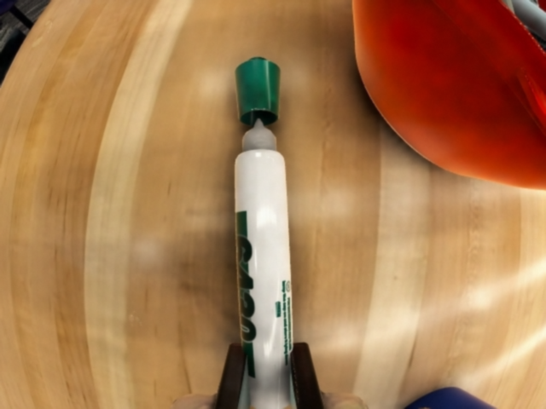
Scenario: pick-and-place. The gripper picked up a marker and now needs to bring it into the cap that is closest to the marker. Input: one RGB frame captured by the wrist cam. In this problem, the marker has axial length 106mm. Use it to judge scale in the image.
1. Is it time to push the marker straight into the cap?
No. Move the marker 2.3 mm away from the camera. Then push it straight in.
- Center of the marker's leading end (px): (258, 119)
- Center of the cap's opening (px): (258, 118)
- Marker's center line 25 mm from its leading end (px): (260, 184)
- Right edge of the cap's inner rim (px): (277, 118)
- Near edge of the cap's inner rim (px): (258, 110)
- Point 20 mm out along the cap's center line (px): (260, 169)
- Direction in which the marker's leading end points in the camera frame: [-0.04, -0.99, 0.13]
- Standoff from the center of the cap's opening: 1.3 mm
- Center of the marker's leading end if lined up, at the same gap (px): (258, 121)
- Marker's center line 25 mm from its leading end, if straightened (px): (260, 185)
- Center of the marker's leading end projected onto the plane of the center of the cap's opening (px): (258, 116)
